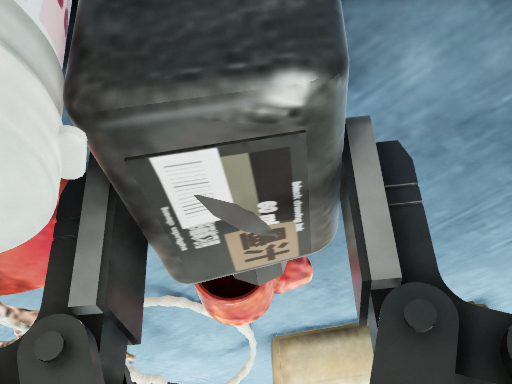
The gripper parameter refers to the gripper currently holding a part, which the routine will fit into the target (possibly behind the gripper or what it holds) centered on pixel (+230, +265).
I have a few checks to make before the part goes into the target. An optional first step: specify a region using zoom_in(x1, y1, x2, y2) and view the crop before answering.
zoom_in(130, 104, 410, 384)
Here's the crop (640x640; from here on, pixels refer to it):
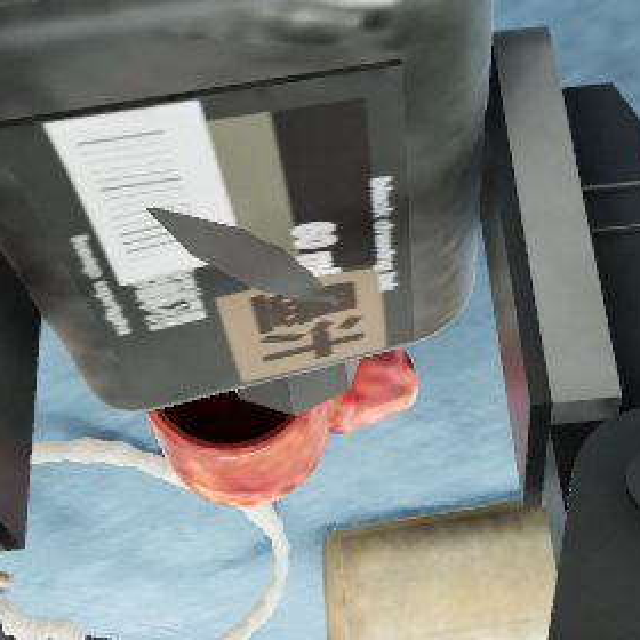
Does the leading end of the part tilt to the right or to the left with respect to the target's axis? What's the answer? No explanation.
Right
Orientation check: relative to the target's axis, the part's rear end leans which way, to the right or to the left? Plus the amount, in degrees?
Left, 1.7°
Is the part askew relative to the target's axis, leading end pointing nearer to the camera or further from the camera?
Further
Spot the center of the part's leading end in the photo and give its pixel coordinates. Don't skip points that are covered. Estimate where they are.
(292, 343)
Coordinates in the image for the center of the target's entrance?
(230, 369)
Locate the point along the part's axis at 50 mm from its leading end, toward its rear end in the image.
(245, 161)
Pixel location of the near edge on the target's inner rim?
(246, 442)
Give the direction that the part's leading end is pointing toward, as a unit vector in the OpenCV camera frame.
[0.10, 0.46, 0.88]
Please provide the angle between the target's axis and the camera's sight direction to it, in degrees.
24.1°
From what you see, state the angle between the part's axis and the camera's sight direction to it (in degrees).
22.0°
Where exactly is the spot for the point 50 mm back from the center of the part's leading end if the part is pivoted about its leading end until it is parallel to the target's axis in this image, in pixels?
(255, 139)
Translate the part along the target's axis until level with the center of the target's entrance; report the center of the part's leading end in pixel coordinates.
(294, 358)
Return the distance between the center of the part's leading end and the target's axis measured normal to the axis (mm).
8.8 mm
